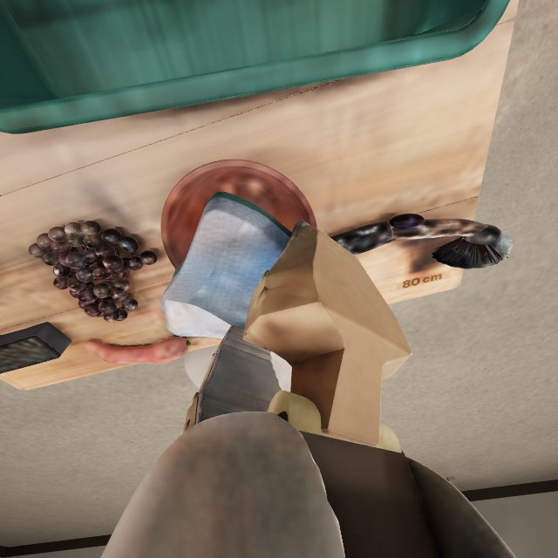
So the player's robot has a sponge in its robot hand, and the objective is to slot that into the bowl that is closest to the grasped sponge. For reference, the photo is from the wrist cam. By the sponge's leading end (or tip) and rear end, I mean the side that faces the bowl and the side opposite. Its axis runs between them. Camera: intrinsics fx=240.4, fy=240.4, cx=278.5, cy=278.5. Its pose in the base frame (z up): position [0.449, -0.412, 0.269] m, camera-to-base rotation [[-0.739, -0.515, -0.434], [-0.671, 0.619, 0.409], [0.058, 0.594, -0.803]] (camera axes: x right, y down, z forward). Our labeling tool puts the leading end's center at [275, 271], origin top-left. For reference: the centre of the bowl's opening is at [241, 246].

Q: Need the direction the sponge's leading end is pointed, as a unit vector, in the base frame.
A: [0.03, 0.00, -1.00]

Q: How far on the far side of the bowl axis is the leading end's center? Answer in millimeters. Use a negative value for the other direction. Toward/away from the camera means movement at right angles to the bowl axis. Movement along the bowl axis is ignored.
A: -19.3

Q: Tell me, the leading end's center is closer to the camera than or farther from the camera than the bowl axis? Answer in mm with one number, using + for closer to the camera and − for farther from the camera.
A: 19.3

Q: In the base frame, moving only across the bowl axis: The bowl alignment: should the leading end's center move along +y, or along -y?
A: +y

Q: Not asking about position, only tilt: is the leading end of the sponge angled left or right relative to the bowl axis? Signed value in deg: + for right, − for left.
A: -2

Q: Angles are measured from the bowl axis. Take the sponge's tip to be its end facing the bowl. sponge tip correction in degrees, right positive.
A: 2

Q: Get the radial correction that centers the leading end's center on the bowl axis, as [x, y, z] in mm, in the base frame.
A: [10.6, 32.2, 0.0]

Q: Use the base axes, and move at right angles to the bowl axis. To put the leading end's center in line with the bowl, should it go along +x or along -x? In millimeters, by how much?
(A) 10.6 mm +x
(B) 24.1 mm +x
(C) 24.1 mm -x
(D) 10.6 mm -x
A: A

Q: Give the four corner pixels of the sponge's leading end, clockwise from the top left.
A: [218, 181], [368, 271], [310, 327], [174, 271]

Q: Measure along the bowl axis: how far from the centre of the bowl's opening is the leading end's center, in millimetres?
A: 69.3 mm

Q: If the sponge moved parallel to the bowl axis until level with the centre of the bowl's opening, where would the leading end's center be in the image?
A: [271, 229]

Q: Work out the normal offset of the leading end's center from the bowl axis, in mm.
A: 33.9 mm
